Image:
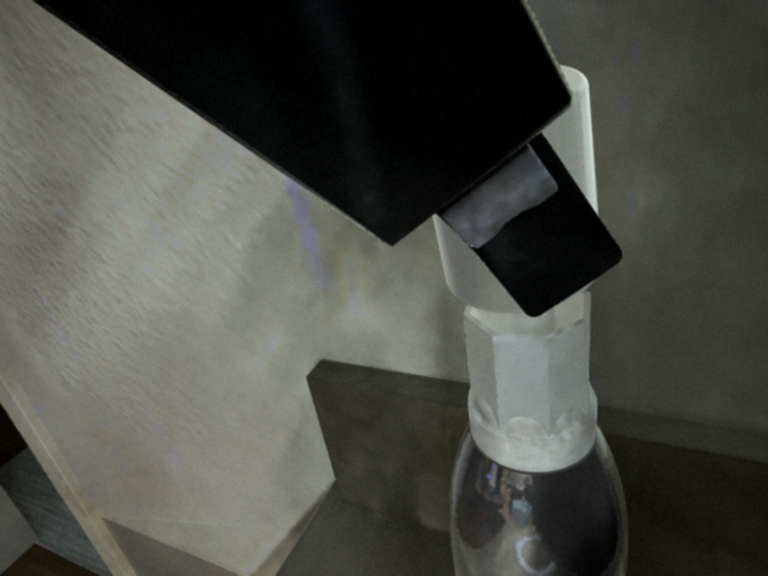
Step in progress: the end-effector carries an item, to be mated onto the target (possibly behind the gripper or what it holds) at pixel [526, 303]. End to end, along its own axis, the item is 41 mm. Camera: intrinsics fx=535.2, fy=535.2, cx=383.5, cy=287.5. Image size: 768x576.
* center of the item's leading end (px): [520, 263]
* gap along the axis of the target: 8 mm
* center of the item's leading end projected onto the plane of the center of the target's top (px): [521, 292]
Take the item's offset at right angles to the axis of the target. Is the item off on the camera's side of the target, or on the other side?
the other side
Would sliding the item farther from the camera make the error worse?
Yes
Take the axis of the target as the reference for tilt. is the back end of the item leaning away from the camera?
no
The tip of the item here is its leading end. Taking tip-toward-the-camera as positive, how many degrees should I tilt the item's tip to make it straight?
8.3 degrees
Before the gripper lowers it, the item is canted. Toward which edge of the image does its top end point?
Left
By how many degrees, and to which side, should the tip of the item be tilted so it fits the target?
4.4° to the left
